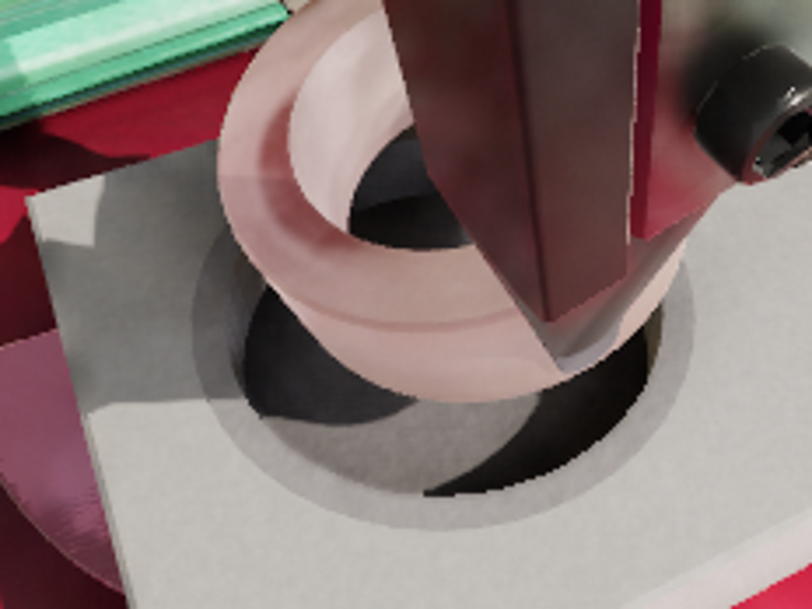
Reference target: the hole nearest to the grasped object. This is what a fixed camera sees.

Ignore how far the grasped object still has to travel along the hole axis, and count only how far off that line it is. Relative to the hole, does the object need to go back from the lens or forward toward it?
Forward toward the lens, 5.2 mm.

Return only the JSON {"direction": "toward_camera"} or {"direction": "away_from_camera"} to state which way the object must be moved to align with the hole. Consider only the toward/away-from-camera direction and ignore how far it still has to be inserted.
{"direction": "toward_camera"}

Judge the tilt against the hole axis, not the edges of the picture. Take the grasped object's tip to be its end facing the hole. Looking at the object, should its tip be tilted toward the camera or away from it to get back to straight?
toward

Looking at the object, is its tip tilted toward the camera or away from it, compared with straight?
away

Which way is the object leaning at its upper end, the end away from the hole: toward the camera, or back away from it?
Toward the camera

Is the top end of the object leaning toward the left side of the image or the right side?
Left side

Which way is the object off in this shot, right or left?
It's off to the right.
